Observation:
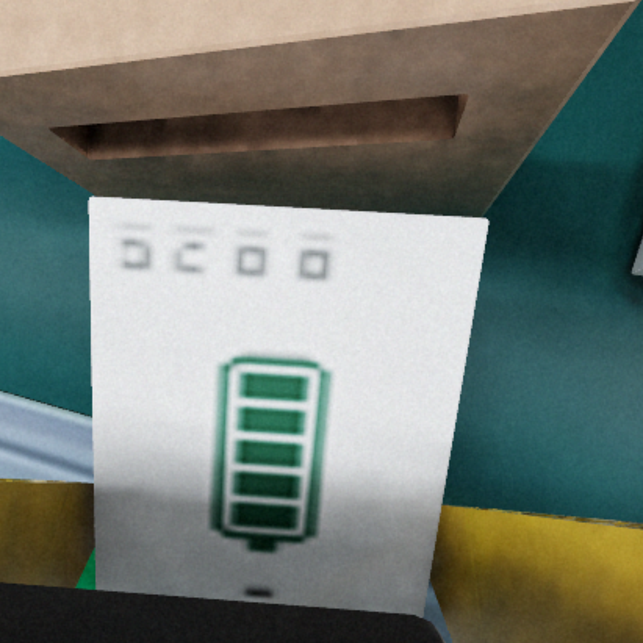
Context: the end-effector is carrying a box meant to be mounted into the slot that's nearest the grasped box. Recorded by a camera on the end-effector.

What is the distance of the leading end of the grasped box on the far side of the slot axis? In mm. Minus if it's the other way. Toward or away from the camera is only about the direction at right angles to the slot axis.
3

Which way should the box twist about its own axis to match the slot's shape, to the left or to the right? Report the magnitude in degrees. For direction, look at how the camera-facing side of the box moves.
13.3 degrees left

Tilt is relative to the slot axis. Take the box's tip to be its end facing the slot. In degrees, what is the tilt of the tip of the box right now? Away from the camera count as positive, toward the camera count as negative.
-5.1°

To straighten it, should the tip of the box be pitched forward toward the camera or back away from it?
The tip should be pitched back away from the camera.
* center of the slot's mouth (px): (242, 133)
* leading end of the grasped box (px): (285, 214)
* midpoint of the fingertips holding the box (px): (262, 524)
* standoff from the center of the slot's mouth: 14 mm
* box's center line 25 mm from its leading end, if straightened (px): (276, 336)
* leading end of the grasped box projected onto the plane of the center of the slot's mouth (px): (290, 143)
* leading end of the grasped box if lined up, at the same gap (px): (238, 206)
